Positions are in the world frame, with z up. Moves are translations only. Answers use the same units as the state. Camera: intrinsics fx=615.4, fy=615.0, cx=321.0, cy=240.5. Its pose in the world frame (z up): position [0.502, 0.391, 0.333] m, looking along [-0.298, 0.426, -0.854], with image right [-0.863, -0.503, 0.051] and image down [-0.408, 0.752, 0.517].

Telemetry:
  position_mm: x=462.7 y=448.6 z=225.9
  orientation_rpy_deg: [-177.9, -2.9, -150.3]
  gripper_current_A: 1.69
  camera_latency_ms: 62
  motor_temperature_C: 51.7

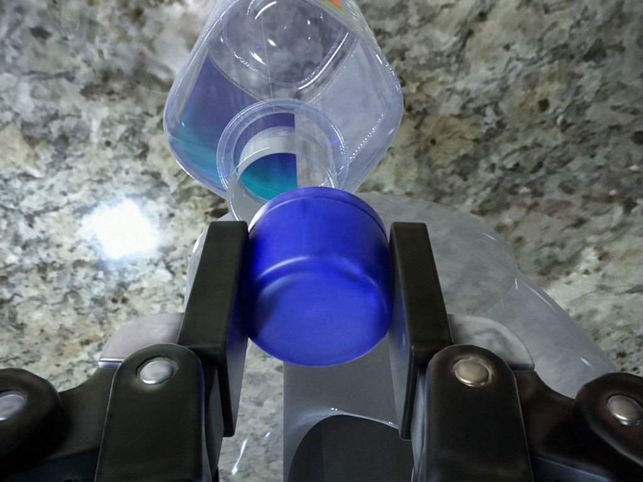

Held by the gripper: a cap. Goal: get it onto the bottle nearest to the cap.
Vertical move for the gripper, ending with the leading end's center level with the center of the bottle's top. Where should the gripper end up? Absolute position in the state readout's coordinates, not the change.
x=462.7 y=448.6 z=216.4
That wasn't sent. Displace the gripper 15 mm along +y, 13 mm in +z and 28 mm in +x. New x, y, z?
x=490.7 y=463.6 z=238.9
